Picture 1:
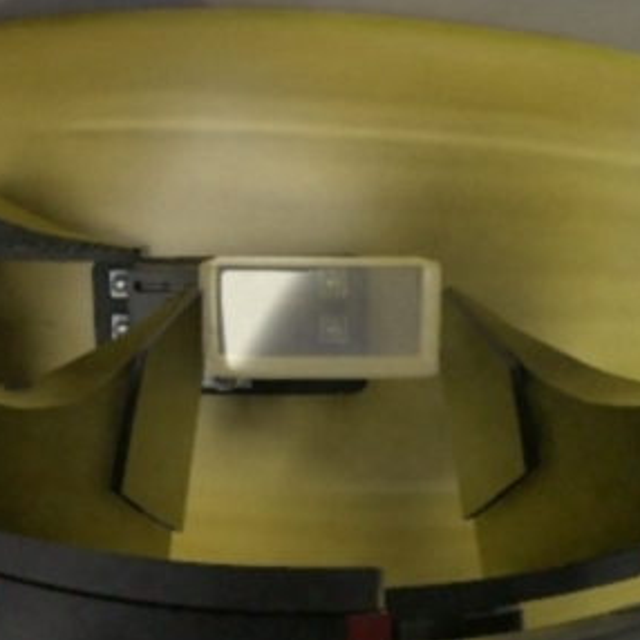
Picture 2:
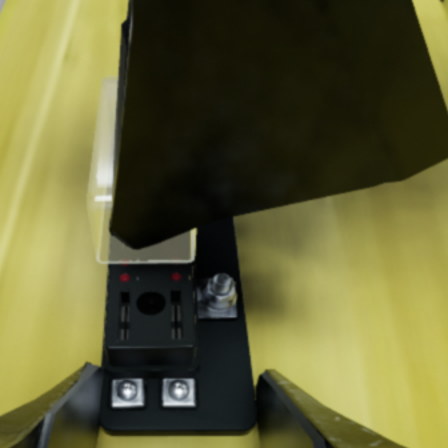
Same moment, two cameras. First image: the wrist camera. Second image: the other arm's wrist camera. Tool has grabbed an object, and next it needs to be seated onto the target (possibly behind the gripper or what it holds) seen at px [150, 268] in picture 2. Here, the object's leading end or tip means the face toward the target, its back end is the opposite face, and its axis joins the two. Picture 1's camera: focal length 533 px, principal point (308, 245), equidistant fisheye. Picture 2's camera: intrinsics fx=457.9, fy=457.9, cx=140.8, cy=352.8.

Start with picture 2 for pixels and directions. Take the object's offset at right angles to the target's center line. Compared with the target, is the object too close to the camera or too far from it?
Too far

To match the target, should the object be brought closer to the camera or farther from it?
Closer

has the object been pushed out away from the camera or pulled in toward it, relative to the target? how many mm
pushed out away from the camera, 33.0 mm
